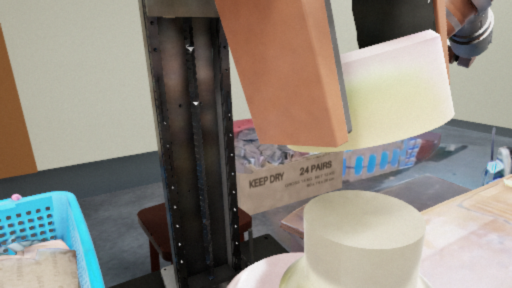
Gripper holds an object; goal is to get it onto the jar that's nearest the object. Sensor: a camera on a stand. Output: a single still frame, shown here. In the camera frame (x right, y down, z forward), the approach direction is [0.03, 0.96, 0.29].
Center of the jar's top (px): (361, 214)
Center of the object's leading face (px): (362, 126)
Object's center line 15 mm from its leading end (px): (352, 79)
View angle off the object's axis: 77°
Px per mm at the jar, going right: 3.2
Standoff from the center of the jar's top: 0.0296 m
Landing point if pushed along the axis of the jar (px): (356, 211)
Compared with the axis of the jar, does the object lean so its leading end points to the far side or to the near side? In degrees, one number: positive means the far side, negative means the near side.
0
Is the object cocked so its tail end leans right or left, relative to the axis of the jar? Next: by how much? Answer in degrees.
15° left
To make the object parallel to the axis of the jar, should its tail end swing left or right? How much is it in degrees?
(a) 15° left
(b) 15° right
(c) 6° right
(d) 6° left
b
